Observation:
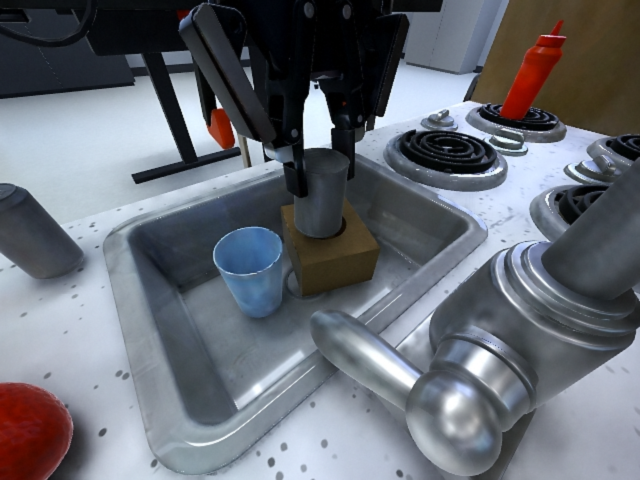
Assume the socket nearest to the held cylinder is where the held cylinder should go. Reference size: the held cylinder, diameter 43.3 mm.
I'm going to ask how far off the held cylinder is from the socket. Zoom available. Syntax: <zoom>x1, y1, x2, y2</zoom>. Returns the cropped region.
<zoom>250, 130, 390, 270</zoom>
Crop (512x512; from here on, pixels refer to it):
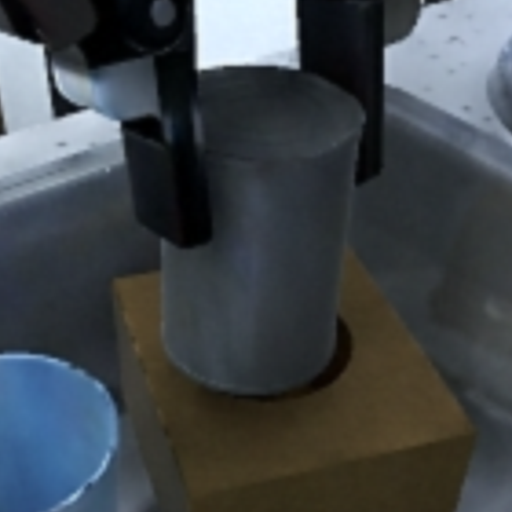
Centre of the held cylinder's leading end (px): [248, 336]
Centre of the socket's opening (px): [264, 340]
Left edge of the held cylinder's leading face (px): [162, 332]
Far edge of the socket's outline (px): [266, 287]
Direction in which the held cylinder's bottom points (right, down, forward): [-0.04, 0.72, 0.69]
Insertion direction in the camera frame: [-0.03, 0.72, 0.69]
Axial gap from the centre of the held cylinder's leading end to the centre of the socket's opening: 5.8 mm
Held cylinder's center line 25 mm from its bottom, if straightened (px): [251, 252]
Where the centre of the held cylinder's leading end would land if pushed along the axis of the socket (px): [248, 353]
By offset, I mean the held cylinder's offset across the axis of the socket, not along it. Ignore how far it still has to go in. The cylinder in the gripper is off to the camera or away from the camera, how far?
To the camera, 5.8 mm.
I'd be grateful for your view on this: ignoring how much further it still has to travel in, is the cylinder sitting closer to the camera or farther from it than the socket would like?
closer
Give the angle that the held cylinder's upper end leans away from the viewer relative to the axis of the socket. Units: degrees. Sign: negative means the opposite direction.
0
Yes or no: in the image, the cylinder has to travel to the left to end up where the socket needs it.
No
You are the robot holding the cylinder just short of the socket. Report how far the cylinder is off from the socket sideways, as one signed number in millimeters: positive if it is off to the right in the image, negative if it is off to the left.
-4.1 mm
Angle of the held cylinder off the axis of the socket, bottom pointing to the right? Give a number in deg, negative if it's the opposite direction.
-1
